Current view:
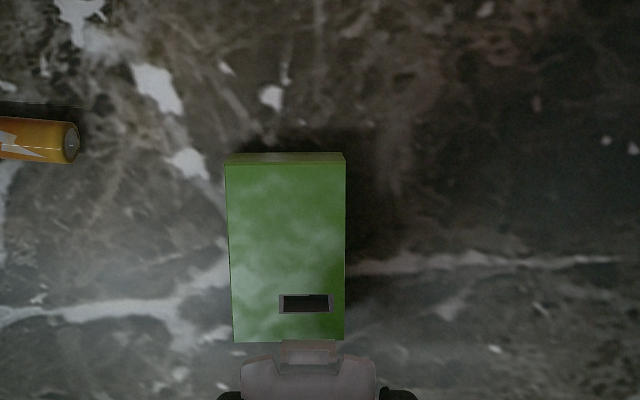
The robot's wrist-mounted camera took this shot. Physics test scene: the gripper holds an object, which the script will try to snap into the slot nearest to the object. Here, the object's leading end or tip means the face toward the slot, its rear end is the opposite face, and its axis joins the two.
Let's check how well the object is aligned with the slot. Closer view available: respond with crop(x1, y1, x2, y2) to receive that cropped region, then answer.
crop(230, 210, 380, 360)
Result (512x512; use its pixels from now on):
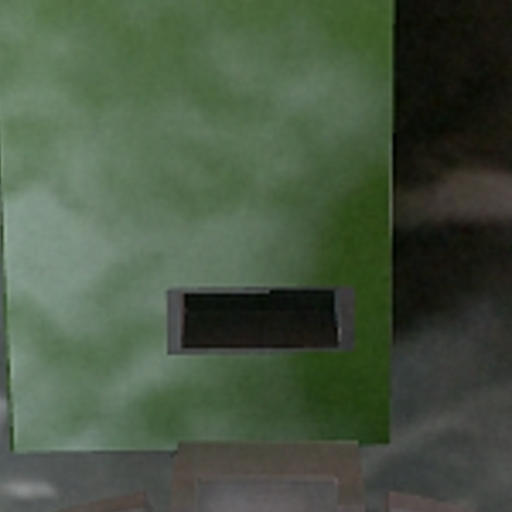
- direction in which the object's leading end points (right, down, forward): [-0.02, -0.23, 0.97]
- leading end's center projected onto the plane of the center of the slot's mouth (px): [265, 283]
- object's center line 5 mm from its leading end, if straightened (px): [269, 495]

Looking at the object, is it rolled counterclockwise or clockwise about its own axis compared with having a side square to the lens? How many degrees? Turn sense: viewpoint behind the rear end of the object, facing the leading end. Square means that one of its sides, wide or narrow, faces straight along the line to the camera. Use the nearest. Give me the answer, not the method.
0°
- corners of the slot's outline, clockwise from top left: [180, 293], [339, 290], [339, 347], [181, 349]
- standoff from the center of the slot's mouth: 23 mm
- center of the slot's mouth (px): [260, 320]
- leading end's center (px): [268, 449]

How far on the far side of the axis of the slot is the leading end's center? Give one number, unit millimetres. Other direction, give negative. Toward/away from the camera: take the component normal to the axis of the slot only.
-3

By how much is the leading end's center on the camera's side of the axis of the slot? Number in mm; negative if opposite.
3

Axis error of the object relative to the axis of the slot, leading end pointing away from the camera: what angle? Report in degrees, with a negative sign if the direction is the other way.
1
